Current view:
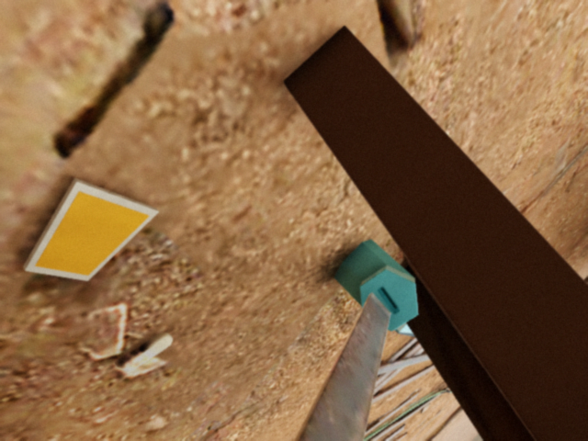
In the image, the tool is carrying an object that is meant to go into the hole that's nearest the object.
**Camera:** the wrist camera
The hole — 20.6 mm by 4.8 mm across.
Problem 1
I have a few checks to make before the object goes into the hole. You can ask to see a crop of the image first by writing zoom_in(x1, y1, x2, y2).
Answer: zoom_in(330, 250, 430, 350)
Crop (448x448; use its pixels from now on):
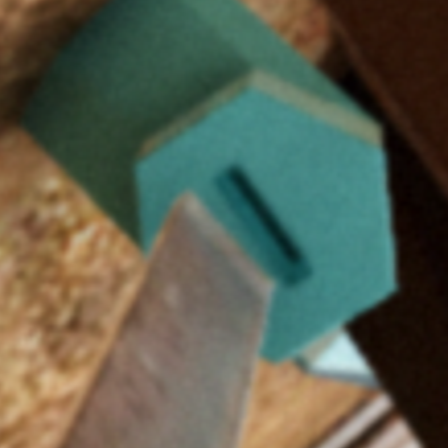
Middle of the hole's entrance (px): [262, 226]
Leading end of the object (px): [224, 242]
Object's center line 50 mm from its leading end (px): [196, 322]
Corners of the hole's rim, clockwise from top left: [210, 179], [236, 162], [315, 273], [288, 289]
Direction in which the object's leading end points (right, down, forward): [0.25, -0.03, 0.97]

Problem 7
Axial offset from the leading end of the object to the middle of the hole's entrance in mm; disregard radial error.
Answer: Unclear from nearly end-on: about 0 to 21 mm. A look from the side would help.
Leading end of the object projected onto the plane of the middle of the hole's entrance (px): [229, 224]

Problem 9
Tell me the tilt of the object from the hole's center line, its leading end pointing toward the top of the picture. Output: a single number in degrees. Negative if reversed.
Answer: -0.8

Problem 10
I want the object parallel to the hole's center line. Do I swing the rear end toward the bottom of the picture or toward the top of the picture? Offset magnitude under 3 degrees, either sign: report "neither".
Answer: neither

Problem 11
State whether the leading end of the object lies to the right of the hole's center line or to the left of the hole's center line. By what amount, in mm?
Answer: Left, 5.0 mm

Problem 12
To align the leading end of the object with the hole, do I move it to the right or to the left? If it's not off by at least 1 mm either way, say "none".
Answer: Right

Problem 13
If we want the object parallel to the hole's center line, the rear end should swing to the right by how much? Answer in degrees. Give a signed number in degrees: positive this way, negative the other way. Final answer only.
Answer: 0.5

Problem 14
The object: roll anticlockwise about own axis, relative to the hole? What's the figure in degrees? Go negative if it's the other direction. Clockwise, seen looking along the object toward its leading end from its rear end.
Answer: 7.2

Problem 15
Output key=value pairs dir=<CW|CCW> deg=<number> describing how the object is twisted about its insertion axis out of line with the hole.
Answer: dir=CCW deg=7.2
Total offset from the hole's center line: 5.0 mm
